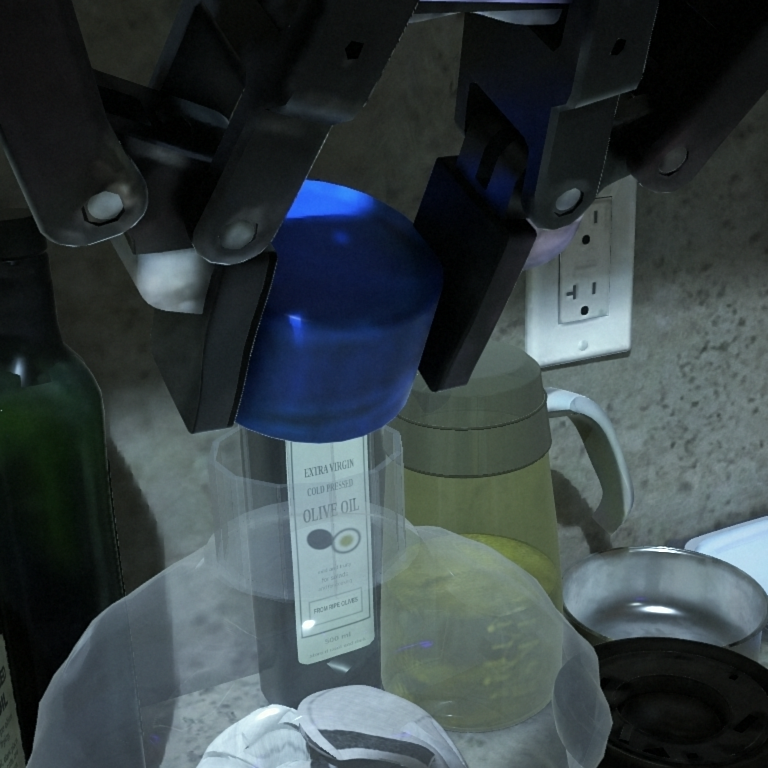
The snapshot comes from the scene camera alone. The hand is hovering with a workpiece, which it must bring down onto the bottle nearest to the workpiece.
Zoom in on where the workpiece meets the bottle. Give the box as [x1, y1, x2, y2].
[100, 190, 500, 590]
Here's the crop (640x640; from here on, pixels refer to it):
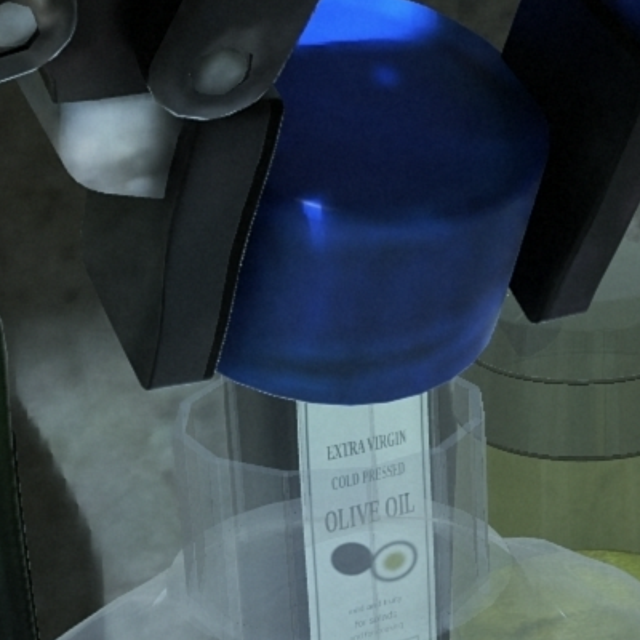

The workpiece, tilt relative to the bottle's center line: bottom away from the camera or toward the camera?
away

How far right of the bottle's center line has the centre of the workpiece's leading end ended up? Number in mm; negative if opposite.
-1

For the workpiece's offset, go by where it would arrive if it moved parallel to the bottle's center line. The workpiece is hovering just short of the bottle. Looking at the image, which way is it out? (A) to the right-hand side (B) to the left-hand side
B

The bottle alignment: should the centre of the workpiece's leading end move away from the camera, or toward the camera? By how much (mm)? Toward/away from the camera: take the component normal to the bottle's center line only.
0 mm

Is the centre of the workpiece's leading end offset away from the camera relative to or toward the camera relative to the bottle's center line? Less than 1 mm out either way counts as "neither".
neither

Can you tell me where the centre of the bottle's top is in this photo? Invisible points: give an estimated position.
[329, 410]

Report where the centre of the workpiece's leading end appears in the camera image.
[315, 278]

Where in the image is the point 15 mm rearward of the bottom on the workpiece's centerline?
[339, 174]

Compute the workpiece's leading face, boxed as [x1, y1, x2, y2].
[127, 162, 496, 412]

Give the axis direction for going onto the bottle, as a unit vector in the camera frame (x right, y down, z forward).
[0.03, 0.94, 0.33]

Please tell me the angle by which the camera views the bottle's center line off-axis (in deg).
68

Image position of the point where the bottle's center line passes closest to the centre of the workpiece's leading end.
[321, 278]

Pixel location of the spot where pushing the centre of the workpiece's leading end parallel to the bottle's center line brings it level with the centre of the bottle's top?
[323, 409]
